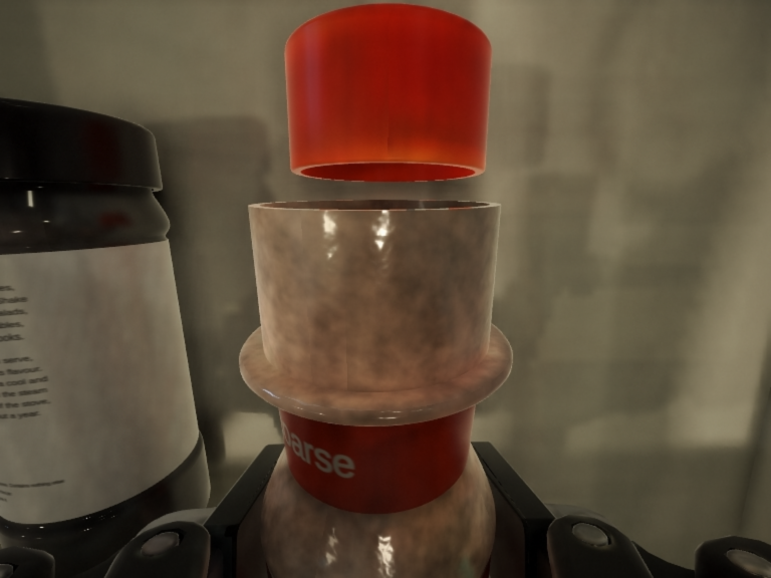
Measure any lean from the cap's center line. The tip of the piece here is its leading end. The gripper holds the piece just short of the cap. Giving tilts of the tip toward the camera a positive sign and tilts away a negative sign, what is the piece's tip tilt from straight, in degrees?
+3.5°
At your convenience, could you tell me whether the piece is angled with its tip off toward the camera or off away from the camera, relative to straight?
Toward
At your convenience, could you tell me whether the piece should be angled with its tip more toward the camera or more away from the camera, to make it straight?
Away
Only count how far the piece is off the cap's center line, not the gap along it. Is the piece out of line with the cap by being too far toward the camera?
Yes
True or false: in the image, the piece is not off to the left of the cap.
False
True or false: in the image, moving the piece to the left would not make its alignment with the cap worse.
False
